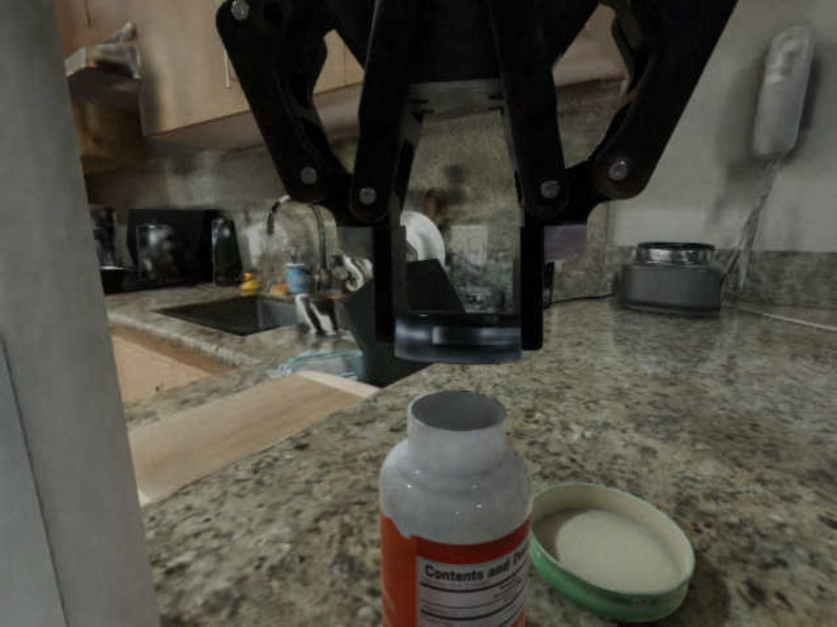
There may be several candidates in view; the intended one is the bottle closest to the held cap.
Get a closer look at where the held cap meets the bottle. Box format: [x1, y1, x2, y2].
[330, 260, 530, 460]
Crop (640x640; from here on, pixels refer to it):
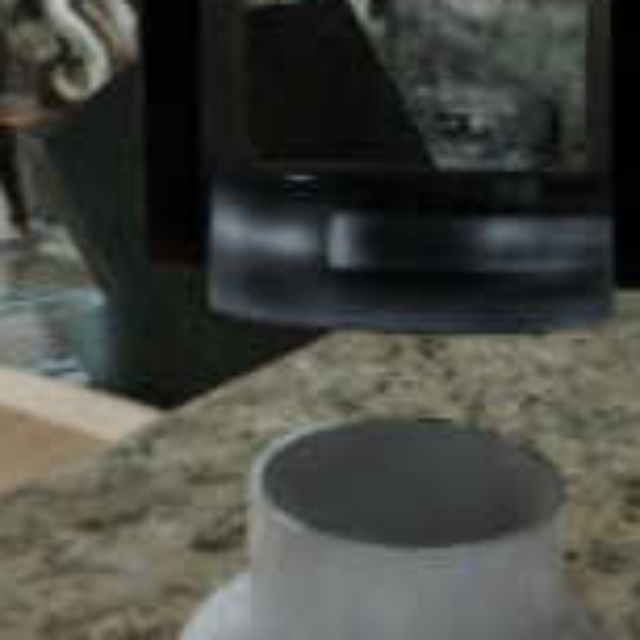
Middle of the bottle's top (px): (406, 477)
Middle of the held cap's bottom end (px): (410, 310)
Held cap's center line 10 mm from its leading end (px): (412, 210)
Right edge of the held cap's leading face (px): (614, 317)
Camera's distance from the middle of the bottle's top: 14.0 cm
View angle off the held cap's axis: 84°
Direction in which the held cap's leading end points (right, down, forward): [-0.02, 1.00, 0.01]
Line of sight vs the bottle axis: 65°
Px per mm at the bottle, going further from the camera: 4.3
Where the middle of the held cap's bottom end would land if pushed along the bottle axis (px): (406, 462)
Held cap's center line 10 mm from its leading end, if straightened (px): (412, 213)
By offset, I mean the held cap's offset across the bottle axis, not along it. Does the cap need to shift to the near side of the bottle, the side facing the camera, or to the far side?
near
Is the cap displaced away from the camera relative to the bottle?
Yes
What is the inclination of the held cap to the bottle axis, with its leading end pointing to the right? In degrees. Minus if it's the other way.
0
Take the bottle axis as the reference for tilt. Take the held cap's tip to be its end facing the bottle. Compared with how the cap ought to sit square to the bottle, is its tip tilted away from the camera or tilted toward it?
Toward it
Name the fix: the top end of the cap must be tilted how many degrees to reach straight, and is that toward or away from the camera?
12 degrees toward the camera
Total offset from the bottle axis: 3.6 mm
